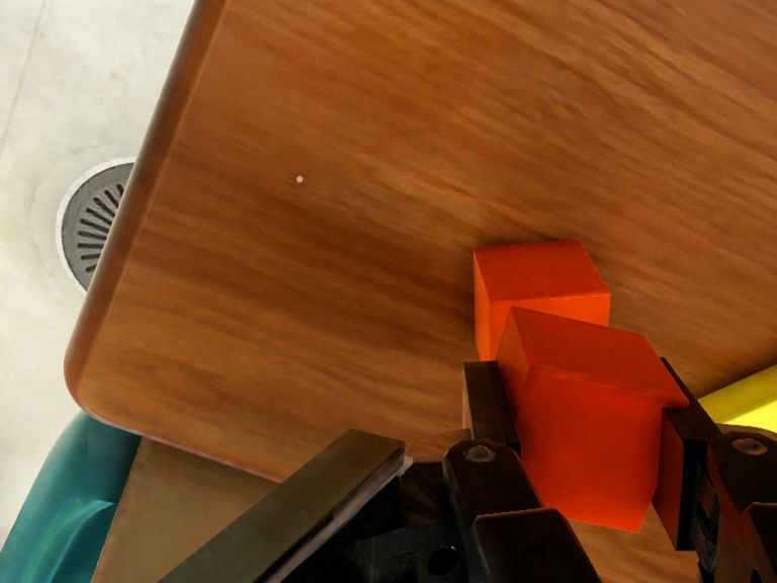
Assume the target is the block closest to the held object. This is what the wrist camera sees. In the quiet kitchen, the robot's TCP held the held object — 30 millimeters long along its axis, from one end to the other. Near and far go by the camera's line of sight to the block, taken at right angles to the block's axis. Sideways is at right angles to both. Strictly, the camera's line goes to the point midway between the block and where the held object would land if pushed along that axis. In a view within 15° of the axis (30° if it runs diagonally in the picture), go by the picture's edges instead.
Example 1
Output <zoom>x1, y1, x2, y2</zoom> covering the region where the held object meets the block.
<zoom>320, 150, 720, 550</zoom>
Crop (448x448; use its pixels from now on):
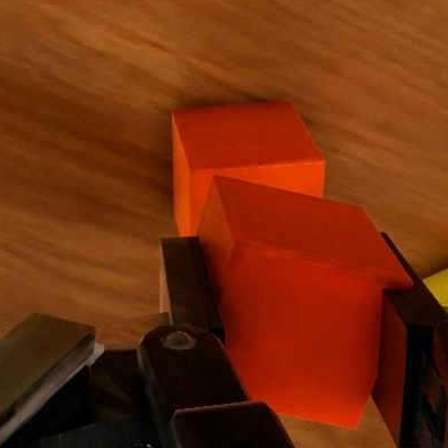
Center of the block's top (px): [256, 224]
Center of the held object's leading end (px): [266, 257]
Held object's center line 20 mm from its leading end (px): [286, 308]
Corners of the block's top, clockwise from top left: [190, 170], [326, 159], [317, 274], [191, 284]
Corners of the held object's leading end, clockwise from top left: [213, 172], [364, 206], [316, 336], [173, 305]
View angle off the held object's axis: 27.8 deg
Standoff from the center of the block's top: 2.28 cm
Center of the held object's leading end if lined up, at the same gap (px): [281, 287]
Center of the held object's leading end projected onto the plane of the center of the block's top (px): [243, 195]

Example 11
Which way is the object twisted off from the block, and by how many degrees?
Clockwise, 16.7°

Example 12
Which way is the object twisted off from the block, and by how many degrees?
Clockwise, 16.7°

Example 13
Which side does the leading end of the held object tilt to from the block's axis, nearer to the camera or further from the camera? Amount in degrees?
9.9 deg further

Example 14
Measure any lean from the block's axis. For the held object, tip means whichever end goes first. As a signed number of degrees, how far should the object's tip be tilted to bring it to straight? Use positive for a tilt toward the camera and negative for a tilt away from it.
+9.9°

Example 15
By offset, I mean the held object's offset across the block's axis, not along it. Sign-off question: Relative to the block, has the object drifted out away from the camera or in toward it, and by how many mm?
In toward the camera, 8.2 mm

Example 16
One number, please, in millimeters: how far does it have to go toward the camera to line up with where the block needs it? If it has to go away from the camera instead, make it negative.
-8.2 mm
